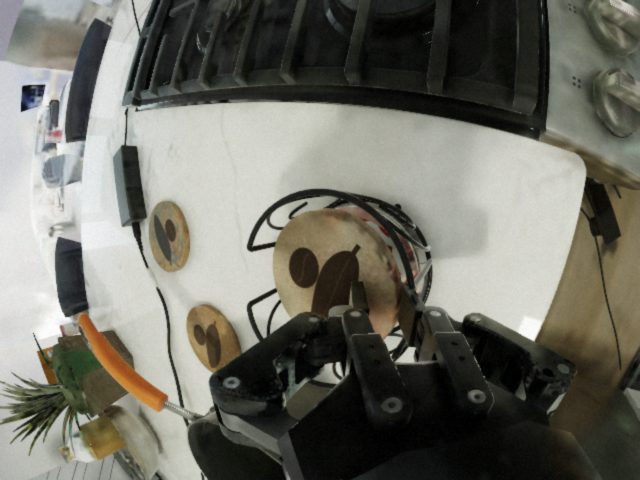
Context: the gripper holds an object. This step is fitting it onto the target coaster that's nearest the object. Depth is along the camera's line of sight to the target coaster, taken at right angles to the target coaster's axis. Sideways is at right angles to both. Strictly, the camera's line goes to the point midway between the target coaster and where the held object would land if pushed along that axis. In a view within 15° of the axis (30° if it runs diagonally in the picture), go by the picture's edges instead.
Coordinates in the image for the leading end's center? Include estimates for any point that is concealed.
[333, 282]

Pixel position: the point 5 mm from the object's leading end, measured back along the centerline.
[329, 284]

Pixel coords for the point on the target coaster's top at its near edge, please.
[408, 240]

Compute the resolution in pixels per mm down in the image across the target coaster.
1.3

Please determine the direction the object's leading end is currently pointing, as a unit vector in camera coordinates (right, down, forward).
[0.62, -0.22, 0.76]

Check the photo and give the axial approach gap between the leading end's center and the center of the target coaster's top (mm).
28.7 mm

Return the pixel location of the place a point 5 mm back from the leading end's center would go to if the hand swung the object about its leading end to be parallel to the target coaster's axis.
[330, 284]

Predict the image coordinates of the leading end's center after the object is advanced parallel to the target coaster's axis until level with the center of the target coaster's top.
[350, 272]

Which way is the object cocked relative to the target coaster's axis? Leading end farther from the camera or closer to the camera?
closer

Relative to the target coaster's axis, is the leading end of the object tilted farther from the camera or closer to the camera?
closer
